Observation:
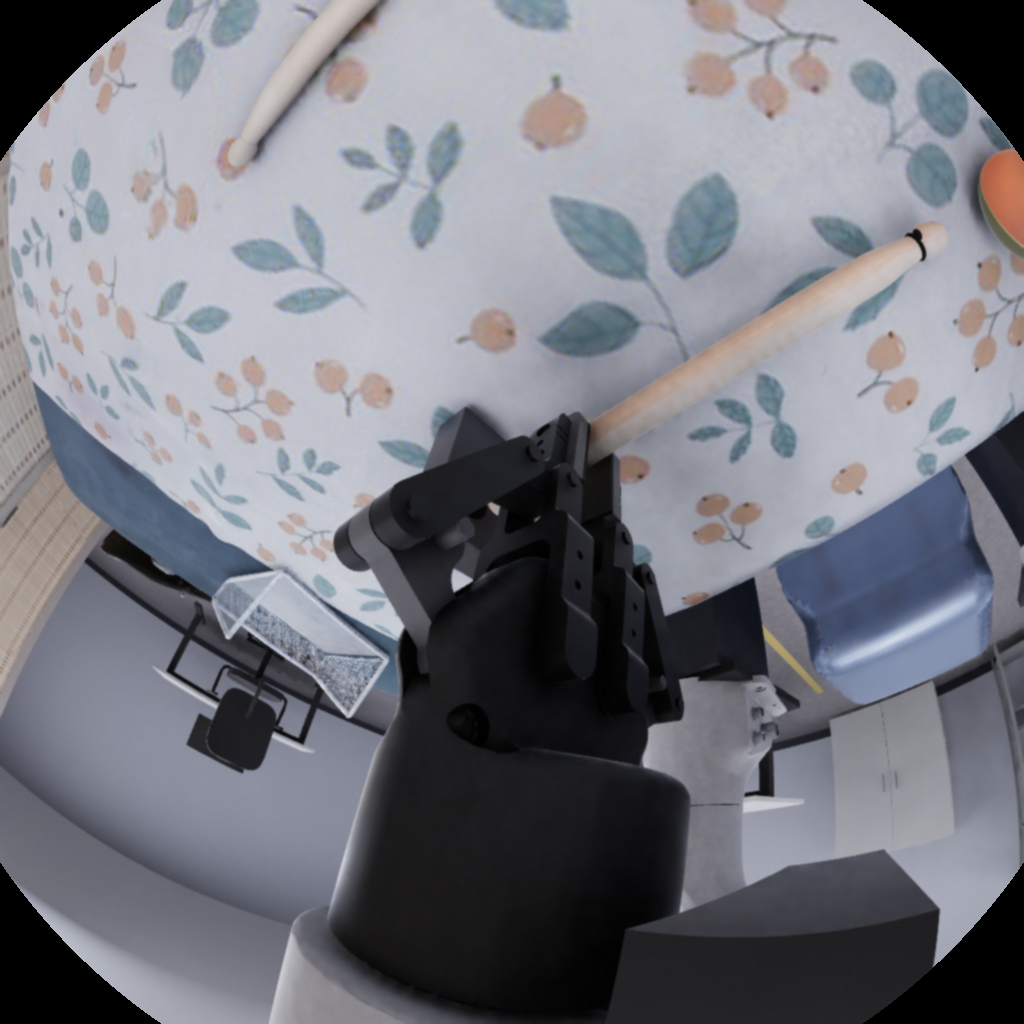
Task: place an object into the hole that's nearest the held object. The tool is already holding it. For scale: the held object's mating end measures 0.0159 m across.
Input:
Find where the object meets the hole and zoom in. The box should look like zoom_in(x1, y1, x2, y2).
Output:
zoom_in(450, 460, 550, 560)
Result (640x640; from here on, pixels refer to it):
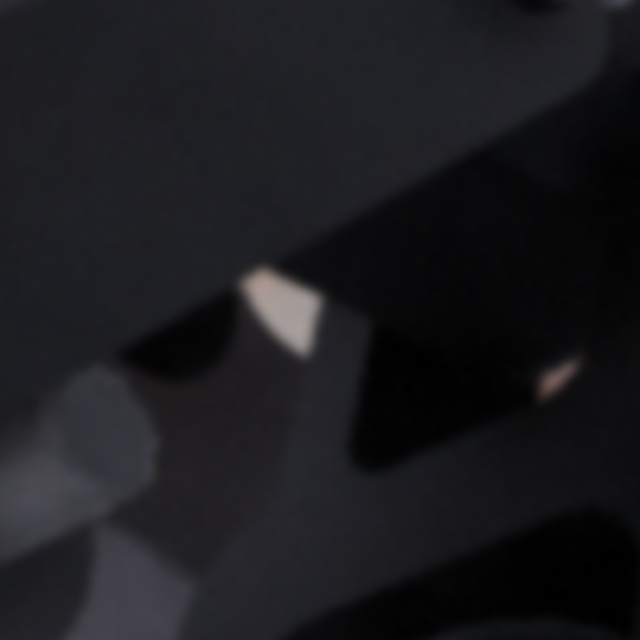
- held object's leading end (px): (278, 289)
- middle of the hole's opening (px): (149, 268)
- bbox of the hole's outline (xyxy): [57, 157, 236, 382]
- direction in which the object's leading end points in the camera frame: [-0.74, 0.45, 0.49]
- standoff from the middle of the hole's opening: 5.9 mm
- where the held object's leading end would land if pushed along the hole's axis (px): (221, 319)

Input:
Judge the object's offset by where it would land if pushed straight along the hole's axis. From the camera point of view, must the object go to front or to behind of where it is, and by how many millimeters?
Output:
To front, 4.4 mm

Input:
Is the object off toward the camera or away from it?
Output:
away

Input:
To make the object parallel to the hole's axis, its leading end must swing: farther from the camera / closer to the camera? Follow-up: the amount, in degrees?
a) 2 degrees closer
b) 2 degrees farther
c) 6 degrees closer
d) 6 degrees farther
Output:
d

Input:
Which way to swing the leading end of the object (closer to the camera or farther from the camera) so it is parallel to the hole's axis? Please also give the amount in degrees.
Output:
6 degrees farther
